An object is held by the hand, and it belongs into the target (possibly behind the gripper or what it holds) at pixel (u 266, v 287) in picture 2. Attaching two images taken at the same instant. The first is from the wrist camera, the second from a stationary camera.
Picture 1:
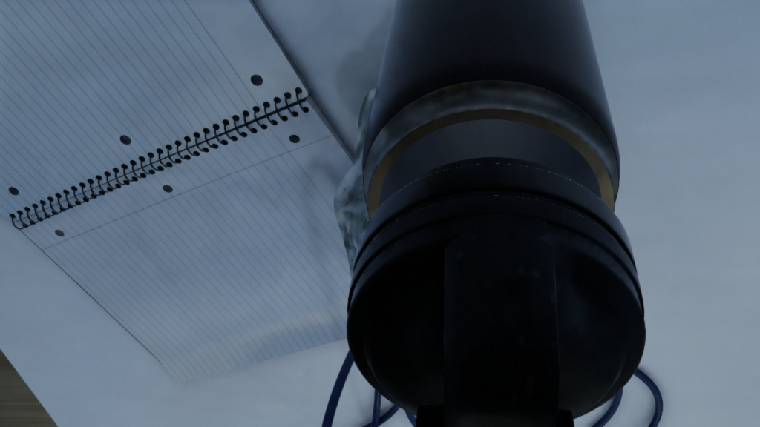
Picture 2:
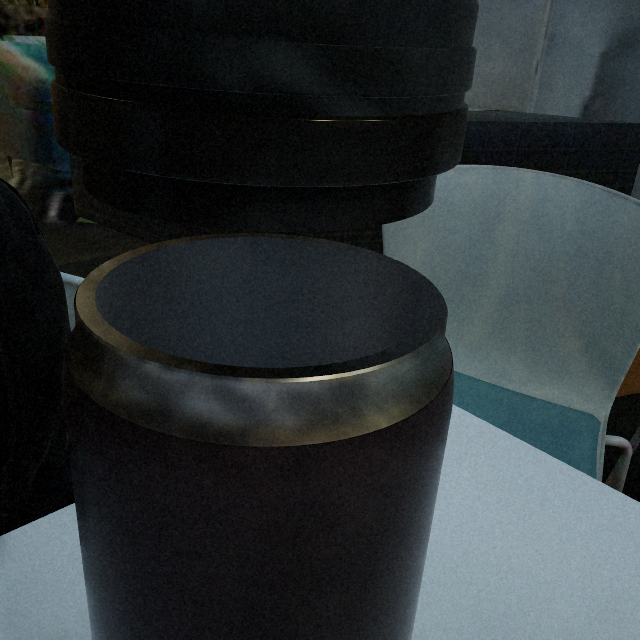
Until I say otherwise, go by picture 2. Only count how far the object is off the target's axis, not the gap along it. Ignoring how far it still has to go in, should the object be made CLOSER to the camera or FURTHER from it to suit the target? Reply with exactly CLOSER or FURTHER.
CLOSER

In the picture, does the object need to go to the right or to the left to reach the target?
It needs to go to the right.

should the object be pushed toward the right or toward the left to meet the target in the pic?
toward the right
